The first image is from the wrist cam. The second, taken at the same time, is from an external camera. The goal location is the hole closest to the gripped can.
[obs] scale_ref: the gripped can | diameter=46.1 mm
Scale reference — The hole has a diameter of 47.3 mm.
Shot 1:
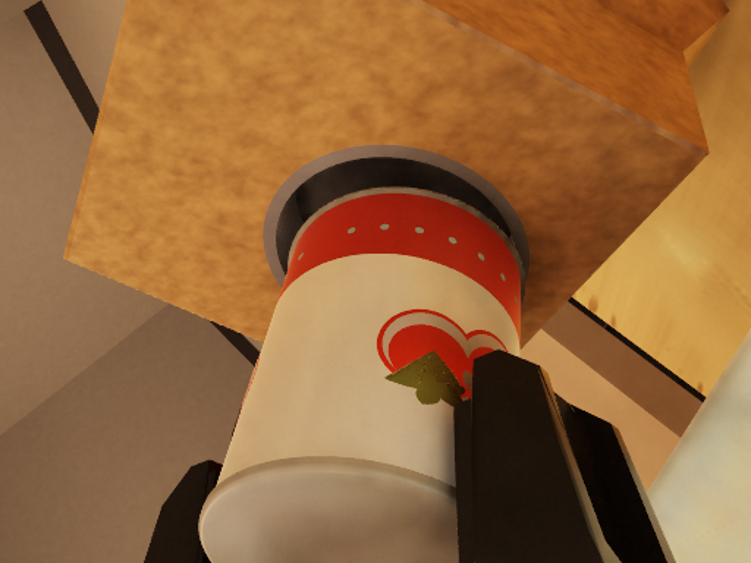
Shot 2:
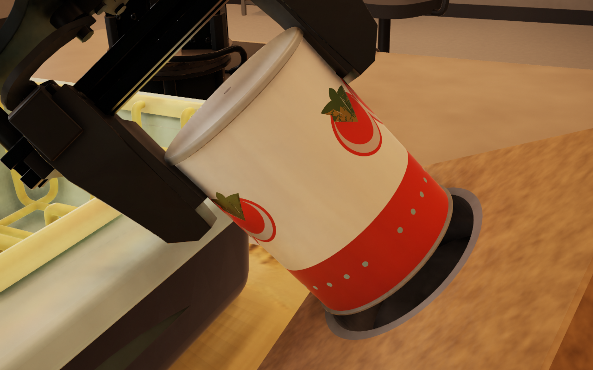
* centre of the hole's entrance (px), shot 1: (393, 258)
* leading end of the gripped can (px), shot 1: (404, 282)
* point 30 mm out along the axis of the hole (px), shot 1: (369, 374)
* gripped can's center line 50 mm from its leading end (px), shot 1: (366, 508)
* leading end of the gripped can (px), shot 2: (383, 246)
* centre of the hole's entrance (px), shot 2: (398, 259)
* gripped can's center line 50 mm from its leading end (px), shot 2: (254, 117)
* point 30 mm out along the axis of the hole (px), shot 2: (324, 183)
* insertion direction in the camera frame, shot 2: [0.67, 0.68, 0.29]
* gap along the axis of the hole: 0.40 cm
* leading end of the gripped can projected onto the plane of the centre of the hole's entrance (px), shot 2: (392, 256)
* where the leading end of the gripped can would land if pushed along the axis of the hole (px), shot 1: (407, 269)
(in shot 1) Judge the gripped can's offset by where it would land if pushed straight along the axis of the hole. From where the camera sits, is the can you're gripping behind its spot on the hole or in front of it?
Behind
